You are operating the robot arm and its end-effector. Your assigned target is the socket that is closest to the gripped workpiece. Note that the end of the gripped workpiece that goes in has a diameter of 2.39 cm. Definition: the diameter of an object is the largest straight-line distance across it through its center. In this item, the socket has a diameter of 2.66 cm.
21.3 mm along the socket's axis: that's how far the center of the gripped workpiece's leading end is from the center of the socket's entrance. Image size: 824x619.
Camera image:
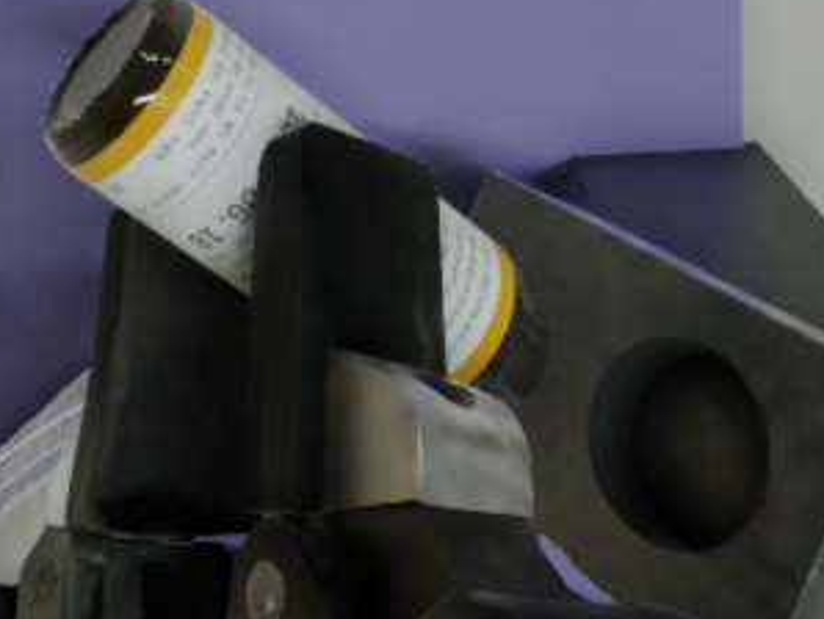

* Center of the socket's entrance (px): (671, 439)
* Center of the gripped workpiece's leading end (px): (495, 355)
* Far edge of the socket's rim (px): (588, 414)
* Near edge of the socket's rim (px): (768, 468)
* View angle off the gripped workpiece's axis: 49°
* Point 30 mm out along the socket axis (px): (528, 400)
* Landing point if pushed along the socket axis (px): (591, 384)
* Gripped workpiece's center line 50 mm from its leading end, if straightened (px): (203, 268)
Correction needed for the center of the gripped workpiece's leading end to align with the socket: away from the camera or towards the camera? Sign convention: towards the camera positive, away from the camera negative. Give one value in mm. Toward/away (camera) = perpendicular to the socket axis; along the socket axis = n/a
13.7
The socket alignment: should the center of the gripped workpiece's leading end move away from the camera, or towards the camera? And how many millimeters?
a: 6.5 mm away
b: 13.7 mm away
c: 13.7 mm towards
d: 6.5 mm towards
c
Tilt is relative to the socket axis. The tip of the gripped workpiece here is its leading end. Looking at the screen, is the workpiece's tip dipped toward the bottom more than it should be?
Yes
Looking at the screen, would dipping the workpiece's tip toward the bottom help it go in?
No
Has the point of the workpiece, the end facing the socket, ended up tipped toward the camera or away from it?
Toward the camera
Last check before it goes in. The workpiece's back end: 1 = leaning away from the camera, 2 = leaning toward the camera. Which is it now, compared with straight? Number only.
1
